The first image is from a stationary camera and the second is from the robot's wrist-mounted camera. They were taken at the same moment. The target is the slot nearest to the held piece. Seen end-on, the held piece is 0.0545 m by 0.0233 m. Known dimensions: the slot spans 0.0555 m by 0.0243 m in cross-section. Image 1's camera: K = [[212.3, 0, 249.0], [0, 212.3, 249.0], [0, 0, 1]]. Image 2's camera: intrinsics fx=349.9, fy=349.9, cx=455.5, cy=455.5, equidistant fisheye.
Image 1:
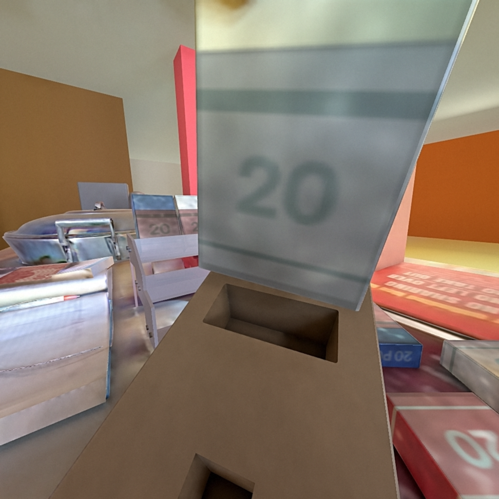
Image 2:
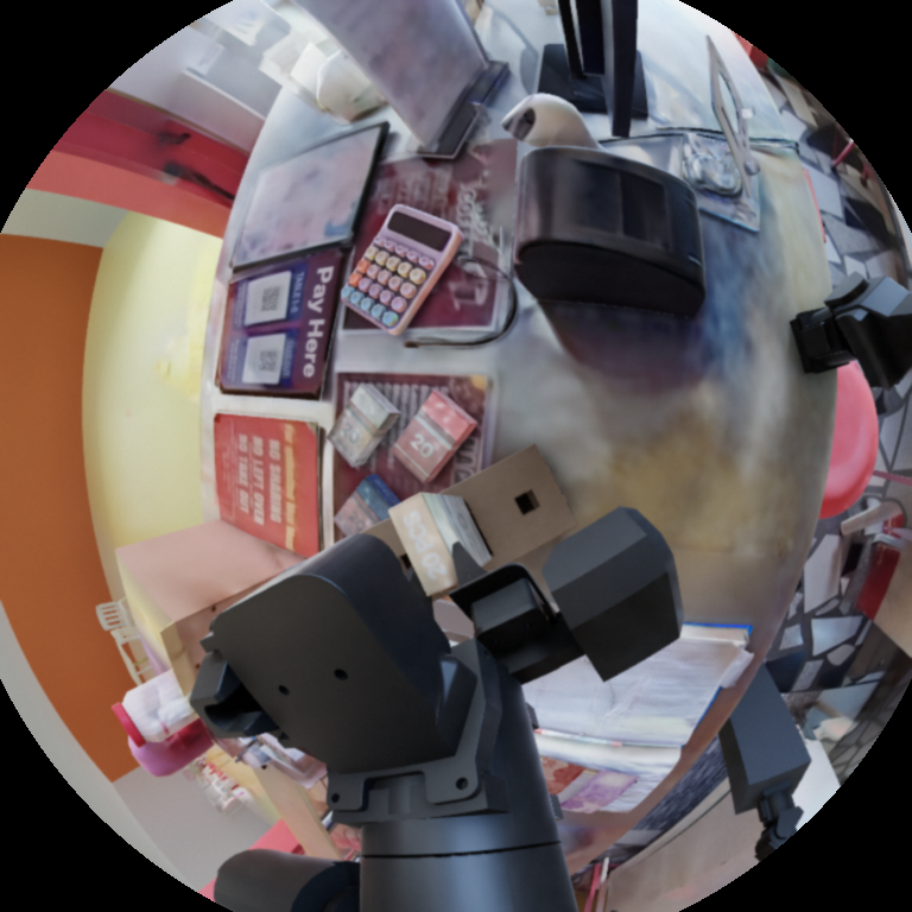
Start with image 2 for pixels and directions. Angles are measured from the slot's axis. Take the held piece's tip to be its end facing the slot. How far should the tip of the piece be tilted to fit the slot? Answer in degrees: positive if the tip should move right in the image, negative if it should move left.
-13°
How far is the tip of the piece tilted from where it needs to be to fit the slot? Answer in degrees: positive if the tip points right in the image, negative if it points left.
+13°
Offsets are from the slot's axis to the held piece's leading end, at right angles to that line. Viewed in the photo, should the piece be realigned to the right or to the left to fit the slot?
Right
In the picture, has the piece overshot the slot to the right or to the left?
It has overshot to the left.
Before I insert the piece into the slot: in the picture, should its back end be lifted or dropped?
Lifted
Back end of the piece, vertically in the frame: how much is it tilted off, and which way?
4°, down
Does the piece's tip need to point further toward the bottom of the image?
Yes
